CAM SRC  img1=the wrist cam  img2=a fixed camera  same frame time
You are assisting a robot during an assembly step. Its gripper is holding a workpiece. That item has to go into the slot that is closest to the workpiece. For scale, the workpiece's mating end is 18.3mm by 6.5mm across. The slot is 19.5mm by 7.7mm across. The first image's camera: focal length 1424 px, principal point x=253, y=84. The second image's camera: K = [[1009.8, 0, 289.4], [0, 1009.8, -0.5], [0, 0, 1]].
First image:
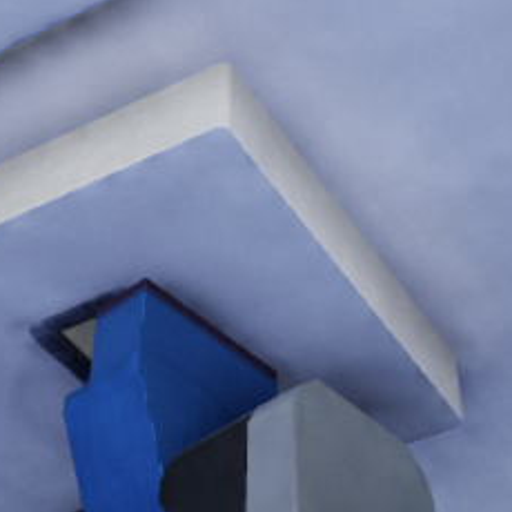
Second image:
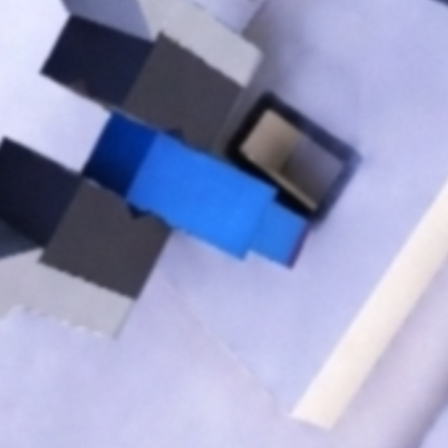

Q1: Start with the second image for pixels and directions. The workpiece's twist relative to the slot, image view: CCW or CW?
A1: CCW

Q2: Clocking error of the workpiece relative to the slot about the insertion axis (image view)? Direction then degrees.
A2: CCW 11 deg

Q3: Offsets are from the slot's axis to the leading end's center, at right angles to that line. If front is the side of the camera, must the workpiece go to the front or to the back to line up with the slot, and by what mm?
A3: To the back, 4.8 mm.

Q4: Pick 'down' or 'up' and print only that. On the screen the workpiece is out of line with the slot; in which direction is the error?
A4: down

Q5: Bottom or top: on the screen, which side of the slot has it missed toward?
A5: bottom
